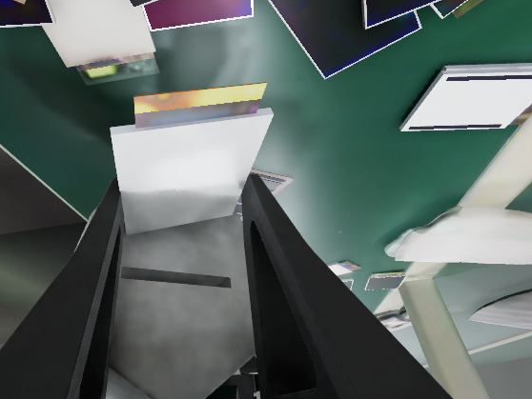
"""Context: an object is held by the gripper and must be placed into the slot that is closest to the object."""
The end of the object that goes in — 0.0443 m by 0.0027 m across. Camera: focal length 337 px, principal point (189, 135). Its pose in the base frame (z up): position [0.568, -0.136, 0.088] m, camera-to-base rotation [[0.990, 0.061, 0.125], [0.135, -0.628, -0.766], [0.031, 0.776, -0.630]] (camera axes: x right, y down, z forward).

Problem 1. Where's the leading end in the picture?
(180, 221)
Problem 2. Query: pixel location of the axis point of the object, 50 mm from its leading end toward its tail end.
(192, 150)
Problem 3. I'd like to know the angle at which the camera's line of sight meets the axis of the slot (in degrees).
27°
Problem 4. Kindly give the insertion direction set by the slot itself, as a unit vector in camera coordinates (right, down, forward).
[-0.39, 0.59, 0.71]
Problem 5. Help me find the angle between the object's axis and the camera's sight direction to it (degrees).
25°
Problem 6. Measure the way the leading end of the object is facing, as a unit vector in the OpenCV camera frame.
[-0.09, 0.62, 0.78]
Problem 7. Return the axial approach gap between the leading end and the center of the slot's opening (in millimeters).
7 mm
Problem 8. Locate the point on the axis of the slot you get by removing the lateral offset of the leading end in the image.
(185, 272)
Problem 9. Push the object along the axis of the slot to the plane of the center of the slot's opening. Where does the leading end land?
(174, 228)
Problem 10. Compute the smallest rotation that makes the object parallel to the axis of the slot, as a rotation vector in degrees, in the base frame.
[-1, 0, -18]
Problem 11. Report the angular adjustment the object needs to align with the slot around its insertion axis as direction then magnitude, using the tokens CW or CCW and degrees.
CW 12
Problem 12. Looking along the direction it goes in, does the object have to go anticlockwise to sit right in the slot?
No
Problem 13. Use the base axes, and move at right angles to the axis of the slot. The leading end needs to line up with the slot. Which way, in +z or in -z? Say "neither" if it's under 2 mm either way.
+z
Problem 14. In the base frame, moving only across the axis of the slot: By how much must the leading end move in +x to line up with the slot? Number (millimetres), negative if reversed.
2
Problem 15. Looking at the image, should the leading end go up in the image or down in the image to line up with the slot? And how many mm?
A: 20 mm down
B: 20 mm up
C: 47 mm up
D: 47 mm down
A
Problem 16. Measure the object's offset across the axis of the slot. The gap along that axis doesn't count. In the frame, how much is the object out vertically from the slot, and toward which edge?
20 mm, toward the top edge
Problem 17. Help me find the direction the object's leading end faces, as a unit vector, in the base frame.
[0.04, -1.00, -0.01]
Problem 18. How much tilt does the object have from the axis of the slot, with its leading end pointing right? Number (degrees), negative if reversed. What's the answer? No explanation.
18
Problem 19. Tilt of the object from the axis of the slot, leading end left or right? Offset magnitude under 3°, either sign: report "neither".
right
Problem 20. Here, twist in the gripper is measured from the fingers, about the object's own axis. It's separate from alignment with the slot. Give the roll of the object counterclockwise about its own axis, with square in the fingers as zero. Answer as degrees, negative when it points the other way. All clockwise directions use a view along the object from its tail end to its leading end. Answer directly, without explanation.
11
